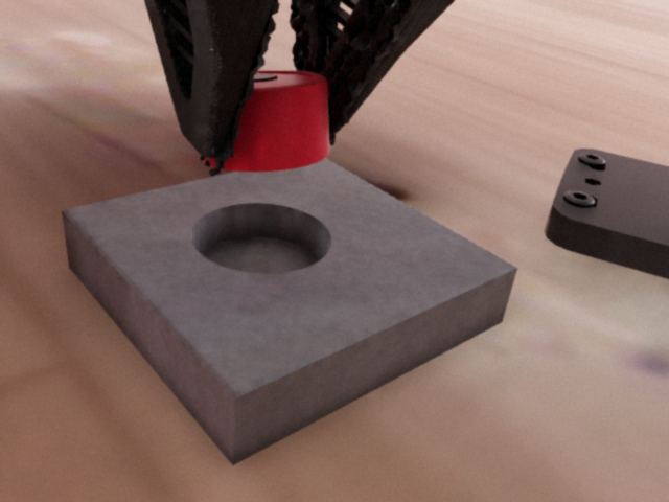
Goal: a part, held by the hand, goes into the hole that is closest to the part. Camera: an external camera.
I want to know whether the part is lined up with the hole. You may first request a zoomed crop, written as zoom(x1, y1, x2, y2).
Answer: zoom(80, 0, 410, 330)
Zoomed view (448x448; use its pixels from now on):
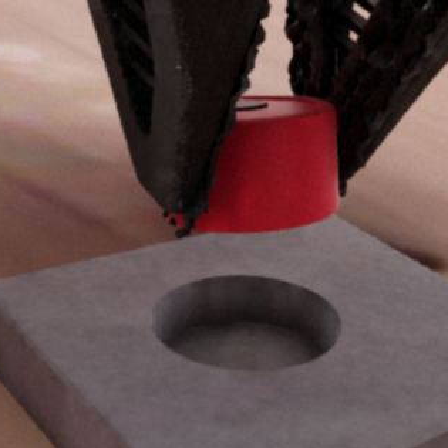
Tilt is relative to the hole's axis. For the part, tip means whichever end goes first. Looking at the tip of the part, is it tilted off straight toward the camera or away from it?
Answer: Toward
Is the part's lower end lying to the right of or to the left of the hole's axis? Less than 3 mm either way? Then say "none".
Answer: none
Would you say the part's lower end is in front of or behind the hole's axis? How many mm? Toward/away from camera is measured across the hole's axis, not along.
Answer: behind, 0.6 mm
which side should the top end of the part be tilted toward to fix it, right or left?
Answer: right
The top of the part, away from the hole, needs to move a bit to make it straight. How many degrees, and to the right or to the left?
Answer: 7° to the right
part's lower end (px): (253,210)
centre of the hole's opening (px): (247,318)
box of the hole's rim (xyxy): [150, 275, 342, 370]
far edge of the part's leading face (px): (255,190)
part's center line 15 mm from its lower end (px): (247,129)
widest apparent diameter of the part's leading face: 172 px
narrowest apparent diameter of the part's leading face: 43 px
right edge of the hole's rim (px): (341,323)
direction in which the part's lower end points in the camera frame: [0.03, 0.92, 0.39]
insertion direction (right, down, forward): [-0.10, 0.85, 0.51]
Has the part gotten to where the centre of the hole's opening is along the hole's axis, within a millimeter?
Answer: no
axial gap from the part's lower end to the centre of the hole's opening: 23.1 mm
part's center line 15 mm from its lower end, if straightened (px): (257,132)
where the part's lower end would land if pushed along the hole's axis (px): (248,317)
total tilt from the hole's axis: 11°
